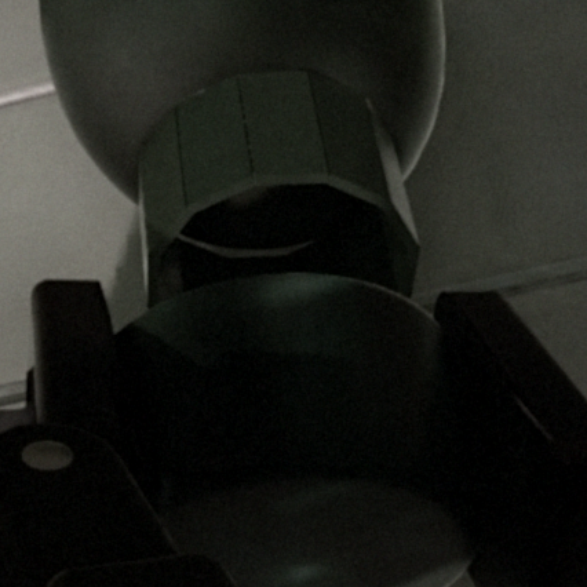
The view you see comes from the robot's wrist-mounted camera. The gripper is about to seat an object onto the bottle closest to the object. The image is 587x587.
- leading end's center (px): (268, 370)
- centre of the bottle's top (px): (281, 277)
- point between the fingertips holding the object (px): (256, 362)
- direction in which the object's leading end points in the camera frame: [-0.02, -0.78, 0.62]
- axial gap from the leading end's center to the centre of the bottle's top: 23 mm
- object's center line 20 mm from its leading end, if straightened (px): (293, 521)
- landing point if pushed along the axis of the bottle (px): (245, 223)
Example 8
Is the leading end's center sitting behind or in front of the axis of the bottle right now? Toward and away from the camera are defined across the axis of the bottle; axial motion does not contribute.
in front
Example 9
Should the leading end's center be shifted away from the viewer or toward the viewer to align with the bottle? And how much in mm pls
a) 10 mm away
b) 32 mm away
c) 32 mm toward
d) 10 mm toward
a
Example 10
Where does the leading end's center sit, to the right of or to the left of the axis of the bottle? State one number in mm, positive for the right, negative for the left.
-3
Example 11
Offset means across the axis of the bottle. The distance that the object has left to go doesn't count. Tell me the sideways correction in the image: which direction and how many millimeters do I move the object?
Right, 3 mm
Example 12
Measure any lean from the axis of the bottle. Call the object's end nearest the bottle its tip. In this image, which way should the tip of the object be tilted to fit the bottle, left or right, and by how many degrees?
Left, 2 degrees
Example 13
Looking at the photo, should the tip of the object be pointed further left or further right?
It should be pointed further left.
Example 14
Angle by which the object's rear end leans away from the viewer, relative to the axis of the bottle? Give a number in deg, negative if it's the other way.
+7
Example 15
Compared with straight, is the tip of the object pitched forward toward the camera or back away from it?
The tip is pitched forward toward the camera.
